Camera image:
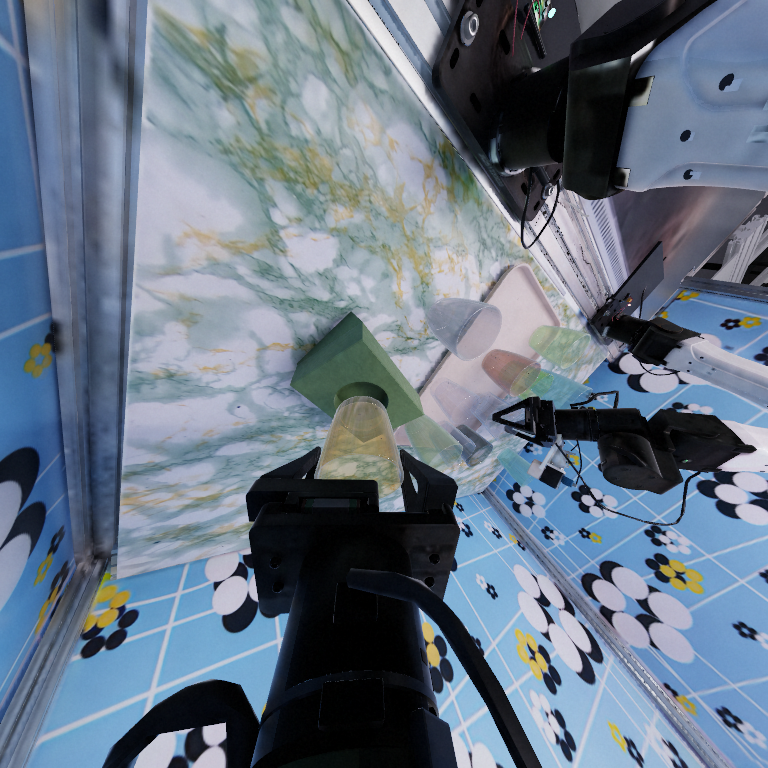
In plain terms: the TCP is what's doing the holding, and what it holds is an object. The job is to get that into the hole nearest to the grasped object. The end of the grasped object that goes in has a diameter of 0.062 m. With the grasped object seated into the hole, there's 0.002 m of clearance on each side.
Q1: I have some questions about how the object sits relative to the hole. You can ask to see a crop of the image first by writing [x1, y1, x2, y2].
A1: [290, 350, 480, 540]
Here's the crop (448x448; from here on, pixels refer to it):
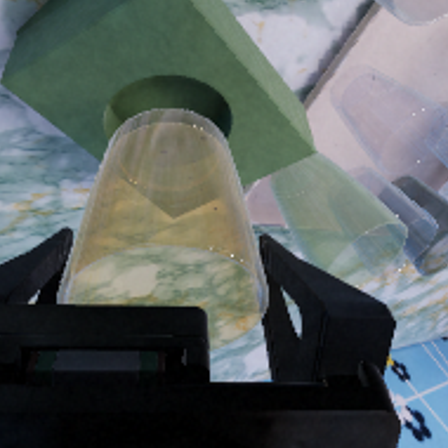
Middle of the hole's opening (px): (168,124)
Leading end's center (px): (168,150)
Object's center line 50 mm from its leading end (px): (167,240)
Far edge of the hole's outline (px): (168,166)
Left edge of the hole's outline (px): (103,124)
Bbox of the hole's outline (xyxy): [103, 75, 232, 166]
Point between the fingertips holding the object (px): (168,245)
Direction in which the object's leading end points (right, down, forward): [-0.07, -0.60, 0.80]
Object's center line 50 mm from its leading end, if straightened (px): (168,243)
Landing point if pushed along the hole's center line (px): (169,115)

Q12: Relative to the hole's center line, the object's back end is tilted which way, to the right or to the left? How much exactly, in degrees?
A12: Left, 1°

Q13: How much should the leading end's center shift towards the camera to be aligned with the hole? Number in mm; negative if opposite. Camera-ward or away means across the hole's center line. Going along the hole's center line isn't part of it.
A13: -6.6

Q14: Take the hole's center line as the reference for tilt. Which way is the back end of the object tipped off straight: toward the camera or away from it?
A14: The back end is tipped toward the camera.

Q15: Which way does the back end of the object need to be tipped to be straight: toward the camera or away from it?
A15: The back end needs to be tipped away from the camera.
